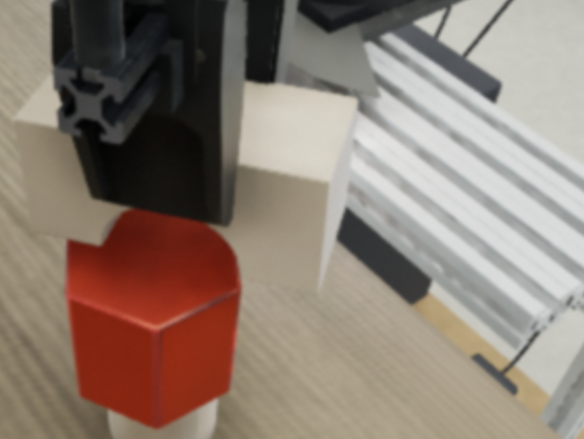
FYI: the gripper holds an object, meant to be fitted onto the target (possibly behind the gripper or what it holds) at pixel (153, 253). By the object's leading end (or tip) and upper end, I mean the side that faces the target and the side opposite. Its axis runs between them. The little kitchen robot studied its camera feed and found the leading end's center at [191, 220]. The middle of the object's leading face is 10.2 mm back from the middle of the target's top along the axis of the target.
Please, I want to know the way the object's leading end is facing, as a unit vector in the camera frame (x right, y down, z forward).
[-0.04, 0.70, 0.71]
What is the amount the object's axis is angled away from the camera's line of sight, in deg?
50
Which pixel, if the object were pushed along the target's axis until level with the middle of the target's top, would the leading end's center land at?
[190, 252]
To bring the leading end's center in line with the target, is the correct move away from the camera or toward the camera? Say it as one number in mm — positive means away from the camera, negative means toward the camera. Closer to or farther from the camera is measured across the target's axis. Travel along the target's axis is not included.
-0.7
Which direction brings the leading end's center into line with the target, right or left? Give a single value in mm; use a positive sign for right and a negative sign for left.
-8.5
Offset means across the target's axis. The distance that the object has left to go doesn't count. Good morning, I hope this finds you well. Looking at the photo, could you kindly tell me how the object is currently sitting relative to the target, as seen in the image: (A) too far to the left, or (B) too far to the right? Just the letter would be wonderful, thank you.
B
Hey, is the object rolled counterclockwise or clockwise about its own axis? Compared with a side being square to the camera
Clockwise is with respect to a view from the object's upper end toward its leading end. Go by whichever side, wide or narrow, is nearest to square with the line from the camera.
Clockwise
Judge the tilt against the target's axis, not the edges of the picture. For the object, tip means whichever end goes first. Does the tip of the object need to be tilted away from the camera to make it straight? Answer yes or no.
yes
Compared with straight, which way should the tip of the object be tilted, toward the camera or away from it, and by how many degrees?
Away from the camera, 5°
